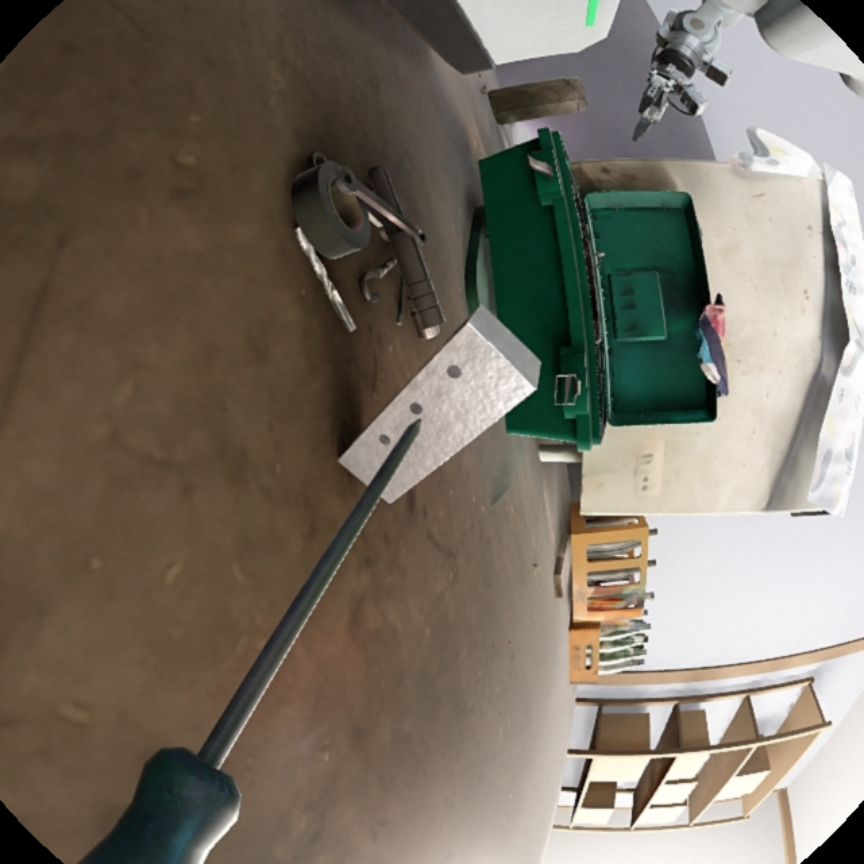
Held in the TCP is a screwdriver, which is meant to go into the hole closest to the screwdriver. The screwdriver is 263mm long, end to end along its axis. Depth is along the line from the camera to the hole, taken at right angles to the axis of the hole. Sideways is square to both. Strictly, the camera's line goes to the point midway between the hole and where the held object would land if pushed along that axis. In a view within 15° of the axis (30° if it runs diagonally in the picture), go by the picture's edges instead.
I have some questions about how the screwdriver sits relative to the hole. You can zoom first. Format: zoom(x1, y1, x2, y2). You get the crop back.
zoom(380, 340, 520, 480)
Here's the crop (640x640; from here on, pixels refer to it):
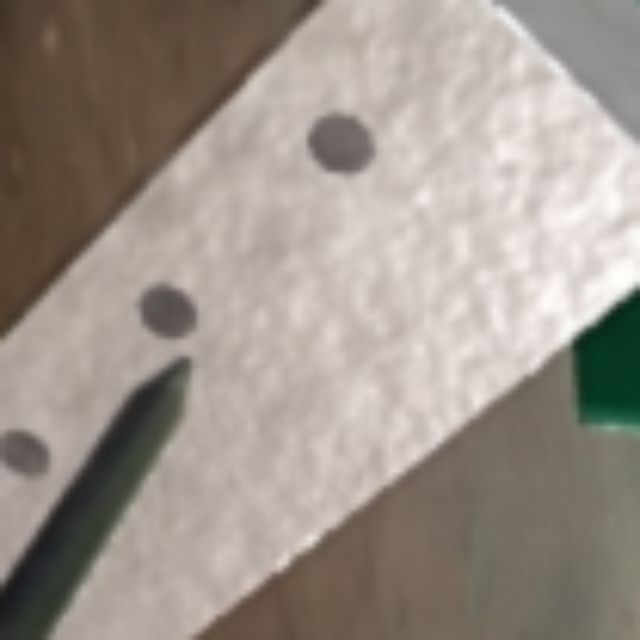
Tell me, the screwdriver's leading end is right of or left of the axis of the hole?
right
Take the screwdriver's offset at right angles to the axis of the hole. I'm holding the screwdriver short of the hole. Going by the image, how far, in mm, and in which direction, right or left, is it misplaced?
4.2 mm, right
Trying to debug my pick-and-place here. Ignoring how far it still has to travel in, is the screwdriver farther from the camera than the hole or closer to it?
Closer
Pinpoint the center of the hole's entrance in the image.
(167, 312)
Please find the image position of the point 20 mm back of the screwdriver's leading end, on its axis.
(109, 481)
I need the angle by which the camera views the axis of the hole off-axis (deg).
37
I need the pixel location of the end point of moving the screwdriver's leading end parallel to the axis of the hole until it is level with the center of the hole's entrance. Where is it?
(219, 308)
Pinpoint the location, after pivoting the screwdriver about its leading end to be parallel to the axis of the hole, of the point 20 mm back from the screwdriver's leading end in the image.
(111, 482)
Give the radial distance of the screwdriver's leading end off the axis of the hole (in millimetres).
5.8
